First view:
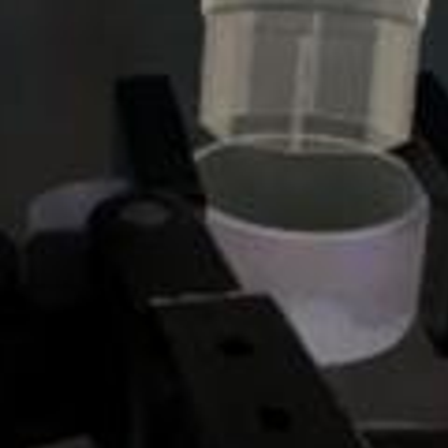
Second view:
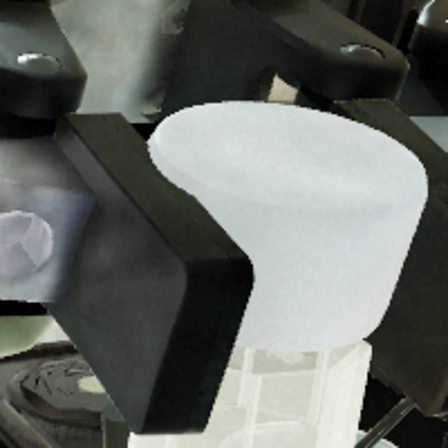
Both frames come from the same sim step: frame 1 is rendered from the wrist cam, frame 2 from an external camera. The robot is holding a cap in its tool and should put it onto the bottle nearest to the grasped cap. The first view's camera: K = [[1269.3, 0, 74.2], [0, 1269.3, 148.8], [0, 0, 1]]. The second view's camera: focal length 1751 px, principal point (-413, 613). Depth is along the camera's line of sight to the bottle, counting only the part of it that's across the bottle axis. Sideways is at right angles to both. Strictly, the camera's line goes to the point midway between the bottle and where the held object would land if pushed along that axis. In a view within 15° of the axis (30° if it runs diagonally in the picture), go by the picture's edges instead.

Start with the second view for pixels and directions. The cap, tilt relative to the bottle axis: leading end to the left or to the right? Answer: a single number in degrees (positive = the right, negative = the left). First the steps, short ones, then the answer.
Leading end at (248, 286)
10 mm back along its center line: (271, 208)
If it were straight, that would be at (260, 202)
The difference has a component of 12.4 px to the right
At about 9.29 px/mm, that's 12.4 / 9.29 = 1.3 mm
Its rear end leans asin(1.3 / 10) = 7° that way, so its leading end points to the left
Answer: -7

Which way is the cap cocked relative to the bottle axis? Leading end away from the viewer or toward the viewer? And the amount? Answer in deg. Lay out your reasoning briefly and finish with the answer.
If it were straight, the cap would be seen about 71° from end-on
It's seen about 64° from end-on
Its rear end leans 71 - 64 = 7° toward the viewer, so its leading end points away from the viewer
Answer: Away, 7 degrees

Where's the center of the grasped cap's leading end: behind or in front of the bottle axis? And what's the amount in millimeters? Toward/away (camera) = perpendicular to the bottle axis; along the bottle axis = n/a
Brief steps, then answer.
The second view: leading end at (248, 286), bottle at (256, 339)
The first view: leading end at (300, 181), bottle at (302, 131)
Let g be the gap along the axis, d the offset away from the second view's camera, and s the offset to the right in the second view
s ≈ -1.8 mm
In the second view it looks 6.0 mm out along the axis: 0.94 g + 0.35 d = 6.0
In the first view it looks 0.3 mm across the axis (right is positive): 0.7 d + 0.71 s = 0.3
Solving: g = 5.5 mm, d = 2.3 mm
Answer: Behind, 2.3 mm
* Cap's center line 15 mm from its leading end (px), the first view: (292, 290)
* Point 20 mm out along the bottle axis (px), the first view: (289, 287)
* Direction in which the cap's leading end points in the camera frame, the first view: [0.00, -0.92, -0.40]
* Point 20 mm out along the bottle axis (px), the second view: (281, 170)
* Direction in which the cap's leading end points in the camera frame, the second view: [-0.03, 0.78, 0.63]
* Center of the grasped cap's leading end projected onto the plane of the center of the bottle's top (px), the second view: (242, 331)
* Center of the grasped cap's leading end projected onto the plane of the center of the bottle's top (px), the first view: (304, 136)
